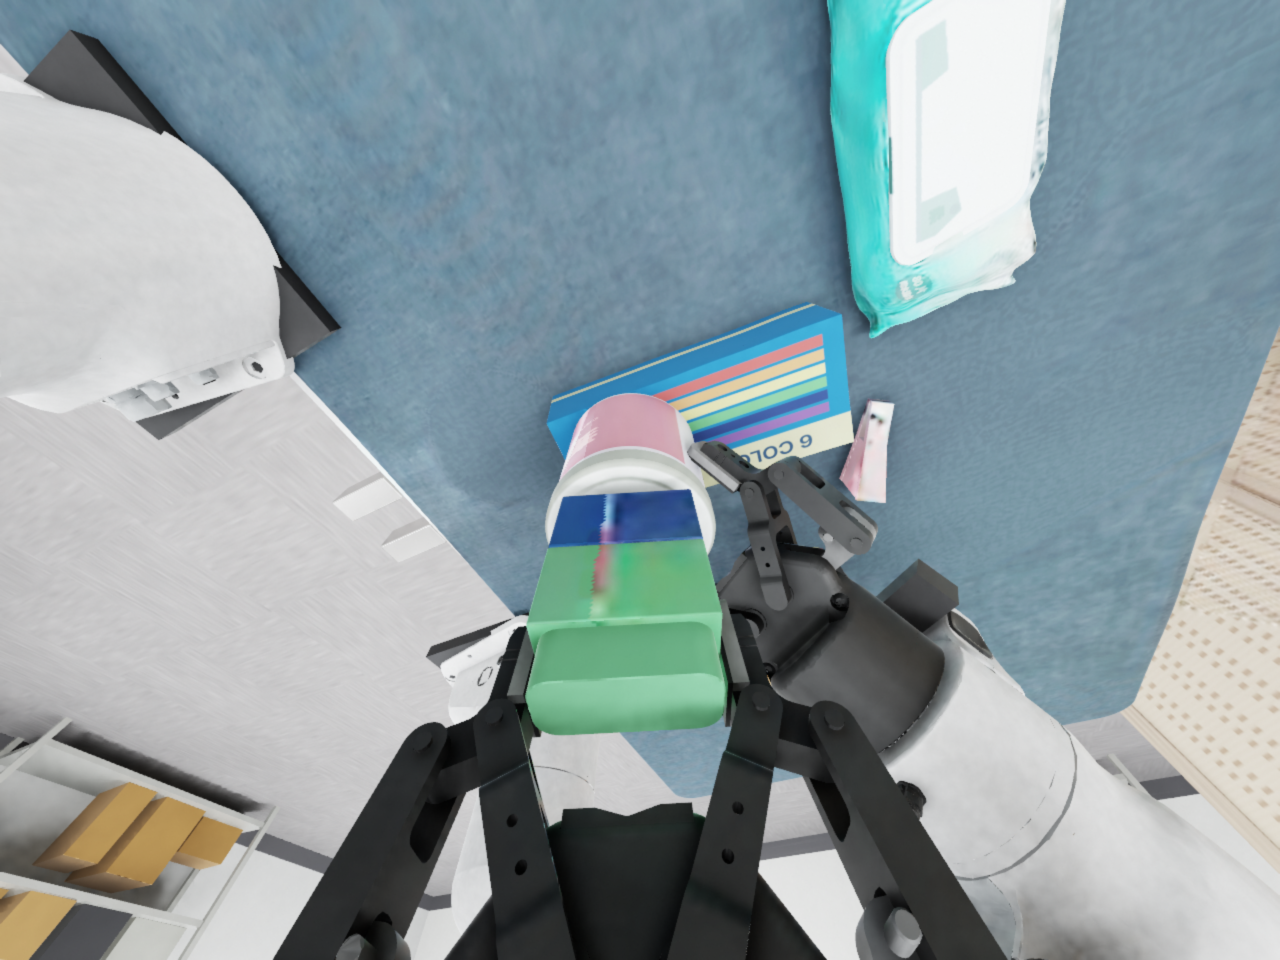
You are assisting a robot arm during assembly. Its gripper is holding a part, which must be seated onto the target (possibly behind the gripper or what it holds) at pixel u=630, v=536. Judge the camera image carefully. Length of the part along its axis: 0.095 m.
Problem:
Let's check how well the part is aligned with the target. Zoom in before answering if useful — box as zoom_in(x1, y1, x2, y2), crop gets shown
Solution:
zoom_in(330, 330, 800, 800)
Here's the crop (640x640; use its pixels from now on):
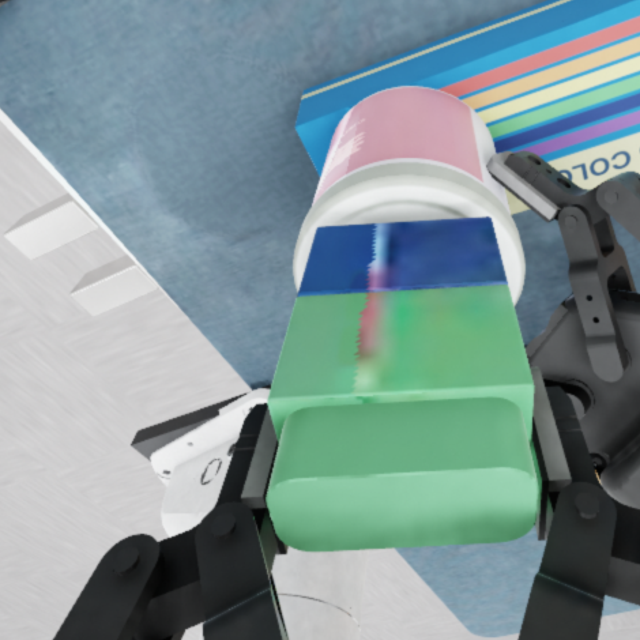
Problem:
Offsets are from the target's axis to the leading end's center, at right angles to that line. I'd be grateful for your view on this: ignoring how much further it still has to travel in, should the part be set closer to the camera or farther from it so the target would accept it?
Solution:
farther
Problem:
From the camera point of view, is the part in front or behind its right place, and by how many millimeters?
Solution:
In front, 9.1 mm
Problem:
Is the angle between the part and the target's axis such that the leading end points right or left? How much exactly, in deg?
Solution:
Left, 1.0°
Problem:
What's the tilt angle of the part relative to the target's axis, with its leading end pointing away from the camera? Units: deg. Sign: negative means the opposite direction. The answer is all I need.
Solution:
3.4
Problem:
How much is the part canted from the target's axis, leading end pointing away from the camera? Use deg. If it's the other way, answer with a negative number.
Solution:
3.4
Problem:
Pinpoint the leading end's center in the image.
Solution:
[409, 290]
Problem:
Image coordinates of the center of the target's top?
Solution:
[409, 281]
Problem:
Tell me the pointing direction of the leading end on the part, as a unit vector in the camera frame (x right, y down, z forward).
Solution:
[-0.02, -0.49, 0.87]
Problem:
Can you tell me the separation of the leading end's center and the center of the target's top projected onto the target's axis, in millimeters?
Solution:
15.5 mm
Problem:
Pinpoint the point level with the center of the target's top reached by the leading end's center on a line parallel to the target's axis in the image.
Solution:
[410, 264]
